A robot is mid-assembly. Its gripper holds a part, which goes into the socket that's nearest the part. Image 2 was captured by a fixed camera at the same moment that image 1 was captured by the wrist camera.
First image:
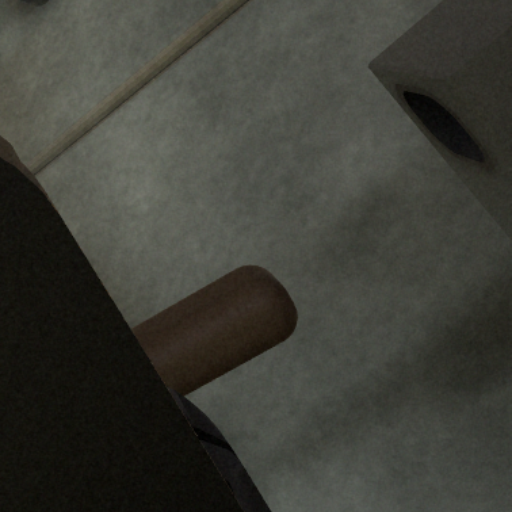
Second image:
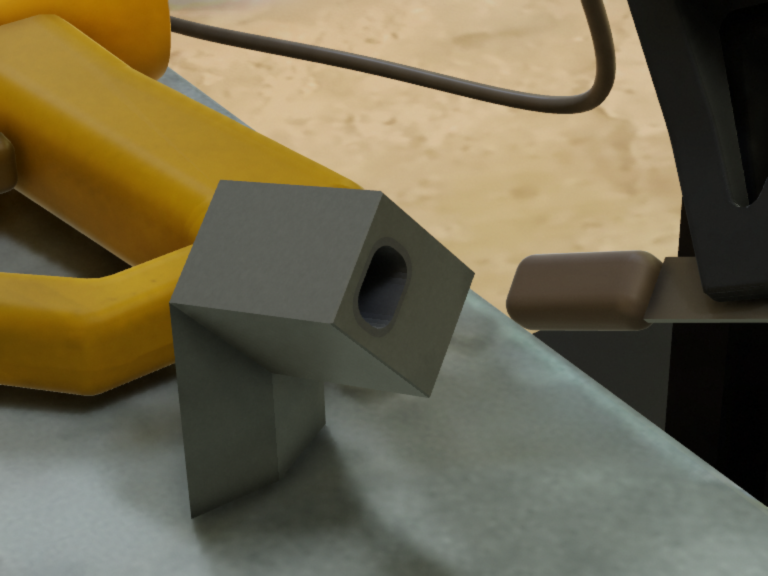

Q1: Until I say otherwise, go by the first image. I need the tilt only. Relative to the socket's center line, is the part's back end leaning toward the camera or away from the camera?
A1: toward
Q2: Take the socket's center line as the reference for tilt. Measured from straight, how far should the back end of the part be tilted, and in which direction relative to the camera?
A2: 5°, away from the camera
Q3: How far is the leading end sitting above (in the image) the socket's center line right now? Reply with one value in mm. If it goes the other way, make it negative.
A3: -3.8
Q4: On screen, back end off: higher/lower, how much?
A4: Higher, 10°
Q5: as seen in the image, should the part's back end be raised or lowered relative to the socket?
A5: it should be lowered.
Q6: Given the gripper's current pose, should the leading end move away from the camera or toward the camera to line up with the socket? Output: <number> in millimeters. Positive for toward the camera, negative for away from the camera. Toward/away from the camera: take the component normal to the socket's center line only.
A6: -2.0
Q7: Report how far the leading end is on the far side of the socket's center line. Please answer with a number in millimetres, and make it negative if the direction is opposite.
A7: -2.0
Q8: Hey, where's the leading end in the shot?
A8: [284, 290]
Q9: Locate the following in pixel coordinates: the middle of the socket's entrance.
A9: [442, 125]
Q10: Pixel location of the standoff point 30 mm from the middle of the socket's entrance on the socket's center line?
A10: [267, 268]
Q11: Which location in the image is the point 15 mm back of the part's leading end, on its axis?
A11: [190, 342]
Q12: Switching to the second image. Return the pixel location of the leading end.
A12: [520, 292]
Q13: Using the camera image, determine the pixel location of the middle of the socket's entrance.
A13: [382, 287]
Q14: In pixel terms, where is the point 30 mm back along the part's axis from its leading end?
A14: [641, 290]
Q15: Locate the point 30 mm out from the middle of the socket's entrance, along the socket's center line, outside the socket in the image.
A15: [506, 301]
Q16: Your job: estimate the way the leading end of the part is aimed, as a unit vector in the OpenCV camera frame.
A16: [-0.66, 0.01, 0.75]
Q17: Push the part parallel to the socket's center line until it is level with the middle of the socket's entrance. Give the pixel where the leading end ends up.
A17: [396, 278]
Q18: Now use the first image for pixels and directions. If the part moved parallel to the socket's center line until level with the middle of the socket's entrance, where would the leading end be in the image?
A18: [465, 144]
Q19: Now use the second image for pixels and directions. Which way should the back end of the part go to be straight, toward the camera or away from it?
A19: Away from the camera, by 10°.
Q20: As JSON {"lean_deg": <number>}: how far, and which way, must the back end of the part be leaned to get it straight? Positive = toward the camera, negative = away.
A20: {"lean_deg": -10}
